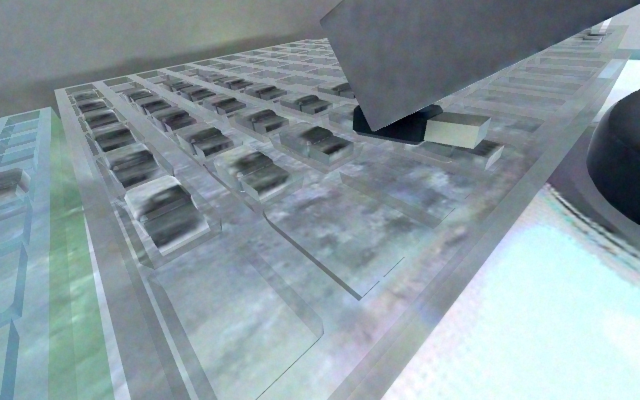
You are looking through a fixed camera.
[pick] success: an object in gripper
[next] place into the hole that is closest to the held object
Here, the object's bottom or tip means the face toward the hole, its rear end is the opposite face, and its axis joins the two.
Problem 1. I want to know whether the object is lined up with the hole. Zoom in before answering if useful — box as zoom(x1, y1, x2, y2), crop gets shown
zoom(290, 30, 560, 300)
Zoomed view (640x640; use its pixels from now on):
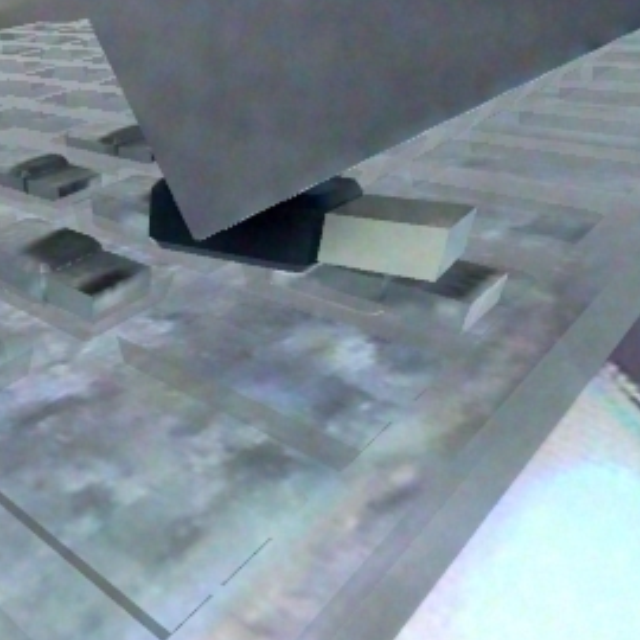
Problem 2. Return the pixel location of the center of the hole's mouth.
(264, 345)
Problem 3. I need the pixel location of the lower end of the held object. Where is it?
(292, 254)
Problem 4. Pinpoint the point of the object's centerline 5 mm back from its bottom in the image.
(300, 205)
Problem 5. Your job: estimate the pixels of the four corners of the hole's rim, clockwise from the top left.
(105, 330), (202, 276), (451, 363), (360, 450)
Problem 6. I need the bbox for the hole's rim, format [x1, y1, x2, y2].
[105, 276, 451, 450]
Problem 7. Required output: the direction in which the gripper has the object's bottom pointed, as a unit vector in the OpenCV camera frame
[0.00, 0.88, 0.48]
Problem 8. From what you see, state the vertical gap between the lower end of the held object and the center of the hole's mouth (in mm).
12.6 mm
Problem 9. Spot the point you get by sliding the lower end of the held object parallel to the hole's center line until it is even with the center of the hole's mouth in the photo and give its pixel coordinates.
(278, 355)
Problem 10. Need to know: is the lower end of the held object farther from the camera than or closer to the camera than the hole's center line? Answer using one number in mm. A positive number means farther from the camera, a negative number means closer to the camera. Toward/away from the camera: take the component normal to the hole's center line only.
-2.0
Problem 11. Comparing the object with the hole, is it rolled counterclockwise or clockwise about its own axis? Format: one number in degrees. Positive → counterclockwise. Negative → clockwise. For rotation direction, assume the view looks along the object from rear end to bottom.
9
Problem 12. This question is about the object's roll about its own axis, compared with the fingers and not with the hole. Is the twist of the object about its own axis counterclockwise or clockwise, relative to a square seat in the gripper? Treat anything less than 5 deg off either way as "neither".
clockwise
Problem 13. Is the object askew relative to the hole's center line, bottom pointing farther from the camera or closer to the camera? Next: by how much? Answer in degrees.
closer, 10 deg
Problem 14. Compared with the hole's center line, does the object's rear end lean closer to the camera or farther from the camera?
farther
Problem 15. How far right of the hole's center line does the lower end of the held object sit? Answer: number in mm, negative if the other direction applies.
1.7
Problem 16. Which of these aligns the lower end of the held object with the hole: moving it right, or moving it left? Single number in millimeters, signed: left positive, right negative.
1.7
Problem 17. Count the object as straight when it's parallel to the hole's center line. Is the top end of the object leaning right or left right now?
Right
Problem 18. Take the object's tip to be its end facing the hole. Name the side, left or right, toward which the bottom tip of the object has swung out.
left
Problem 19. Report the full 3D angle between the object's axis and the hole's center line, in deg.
10 deg
